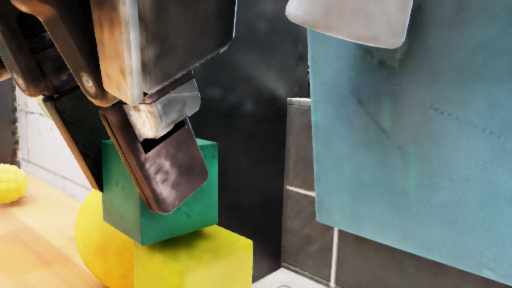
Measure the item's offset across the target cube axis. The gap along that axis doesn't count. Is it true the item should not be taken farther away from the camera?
Yes

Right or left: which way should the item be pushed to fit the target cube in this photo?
It should be pushed to the right.

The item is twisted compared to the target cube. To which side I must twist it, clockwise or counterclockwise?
Counterclockwise

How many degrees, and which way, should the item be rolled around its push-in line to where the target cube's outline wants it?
3.3° counterclockwise.
